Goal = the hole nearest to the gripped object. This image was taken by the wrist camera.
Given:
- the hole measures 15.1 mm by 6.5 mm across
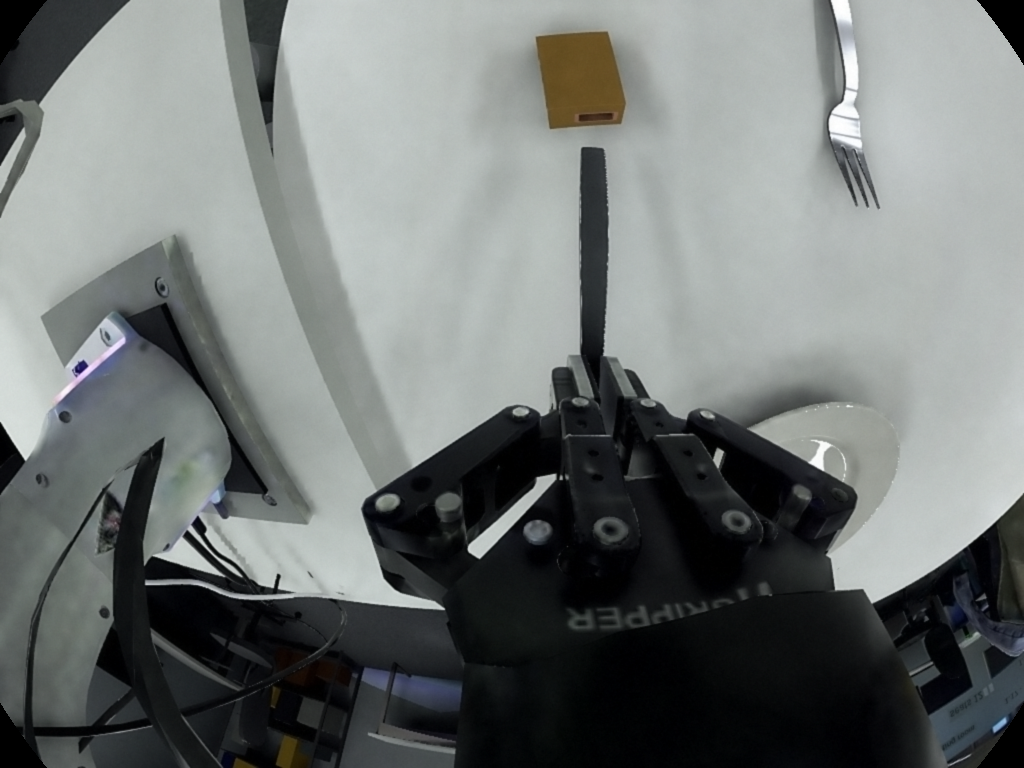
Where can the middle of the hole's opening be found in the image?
(596, 117)
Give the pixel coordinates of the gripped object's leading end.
(592, 148)
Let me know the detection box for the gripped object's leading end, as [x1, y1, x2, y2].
[580, 146, 605, 151]
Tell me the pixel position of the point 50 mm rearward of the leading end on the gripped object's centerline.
(594, 260)
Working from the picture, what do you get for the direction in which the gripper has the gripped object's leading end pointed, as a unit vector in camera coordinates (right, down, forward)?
[0.02, -0.99, -0.11]
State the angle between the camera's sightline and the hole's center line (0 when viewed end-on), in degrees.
60 degrees
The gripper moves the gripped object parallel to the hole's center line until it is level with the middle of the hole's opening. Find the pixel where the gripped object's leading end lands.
(587, 121)
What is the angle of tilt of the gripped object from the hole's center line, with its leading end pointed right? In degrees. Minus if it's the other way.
7
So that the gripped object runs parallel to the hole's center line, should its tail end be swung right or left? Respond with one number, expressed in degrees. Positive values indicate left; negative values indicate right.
-7
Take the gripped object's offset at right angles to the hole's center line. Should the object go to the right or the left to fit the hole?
It should go to the right.
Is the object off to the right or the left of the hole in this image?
The left
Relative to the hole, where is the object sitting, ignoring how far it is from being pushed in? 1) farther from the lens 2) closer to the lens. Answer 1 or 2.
1
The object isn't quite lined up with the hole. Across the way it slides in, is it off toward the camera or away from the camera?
away
